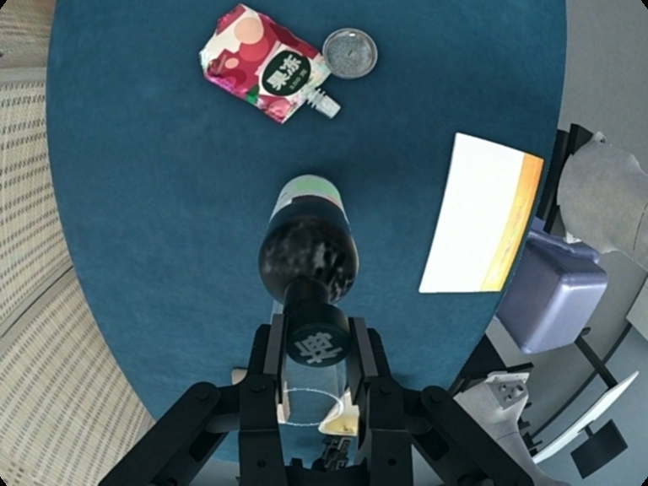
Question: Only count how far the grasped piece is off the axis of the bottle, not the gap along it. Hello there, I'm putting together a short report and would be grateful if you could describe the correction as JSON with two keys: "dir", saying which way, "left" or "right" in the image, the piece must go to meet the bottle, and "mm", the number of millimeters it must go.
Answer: {"dir": "left", "mm": 5.2}
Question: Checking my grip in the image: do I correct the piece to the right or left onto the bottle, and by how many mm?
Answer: Left, 5.2 mm
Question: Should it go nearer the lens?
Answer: Yes
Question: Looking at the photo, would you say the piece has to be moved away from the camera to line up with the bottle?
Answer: No
